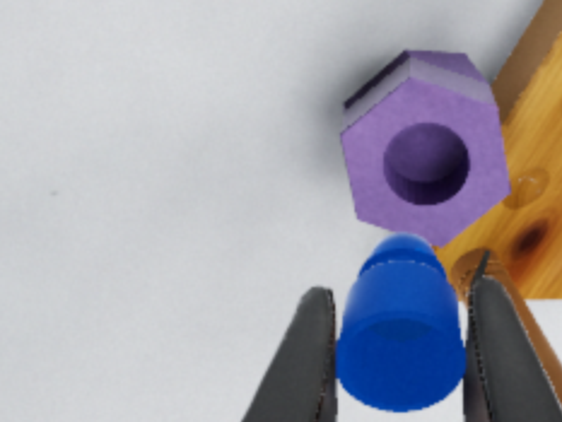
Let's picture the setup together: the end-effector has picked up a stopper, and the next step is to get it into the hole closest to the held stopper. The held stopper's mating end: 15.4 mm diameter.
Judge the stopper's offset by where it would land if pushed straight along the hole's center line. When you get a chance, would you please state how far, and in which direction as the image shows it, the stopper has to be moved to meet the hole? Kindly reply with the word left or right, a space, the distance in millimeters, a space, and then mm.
right 4 mm
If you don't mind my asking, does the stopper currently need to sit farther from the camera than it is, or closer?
farther
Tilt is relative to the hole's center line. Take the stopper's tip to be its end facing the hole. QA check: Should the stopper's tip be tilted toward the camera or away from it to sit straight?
The tip should be tilted 12° away from the camera.
